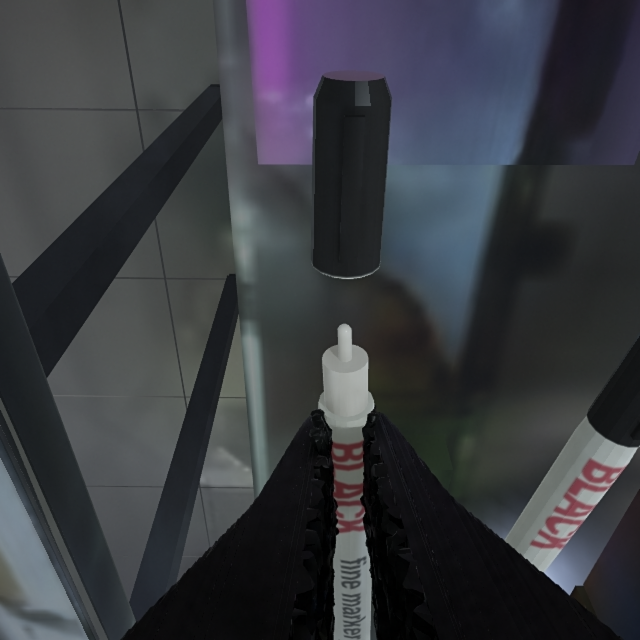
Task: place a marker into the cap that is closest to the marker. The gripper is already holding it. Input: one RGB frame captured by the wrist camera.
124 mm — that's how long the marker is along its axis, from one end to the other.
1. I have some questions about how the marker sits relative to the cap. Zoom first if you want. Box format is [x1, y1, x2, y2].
[210, 210, 510, 510]
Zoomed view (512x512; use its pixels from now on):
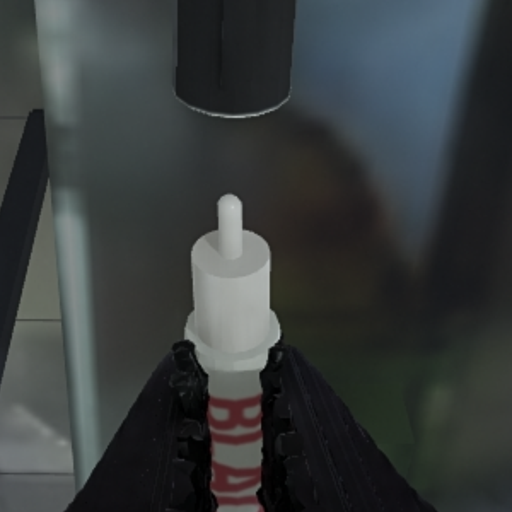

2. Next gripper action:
Swing the marker's back end 3.2° left, pivoting on its leading end. Shift the marker 2.7 mm away from the camera. Then slide it straight in.

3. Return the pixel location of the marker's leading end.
(229, 196)

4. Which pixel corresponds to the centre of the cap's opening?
(231, 90)

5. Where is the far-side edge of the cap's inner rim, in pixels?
(232, 68)

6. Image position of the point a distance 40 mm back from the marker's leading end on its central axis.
(236, 475)

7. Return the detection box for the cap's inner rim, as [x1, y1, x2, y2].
[181, 68, 281, 114]

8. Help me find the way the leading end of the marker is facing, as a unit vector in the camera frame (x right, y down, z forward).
[-0.05, -0.82, -0.57]

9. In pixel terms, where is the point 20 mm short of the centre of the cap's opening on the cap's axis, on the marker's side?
(223, 269)

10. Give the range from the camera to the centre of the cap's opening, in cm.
7.8 cm

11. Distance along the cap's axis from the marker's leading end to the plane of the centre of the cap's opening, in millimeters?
9.3 mm

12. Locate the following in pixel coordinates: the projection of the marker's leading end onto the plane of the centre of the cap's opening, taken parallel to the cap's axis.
(233, 105)
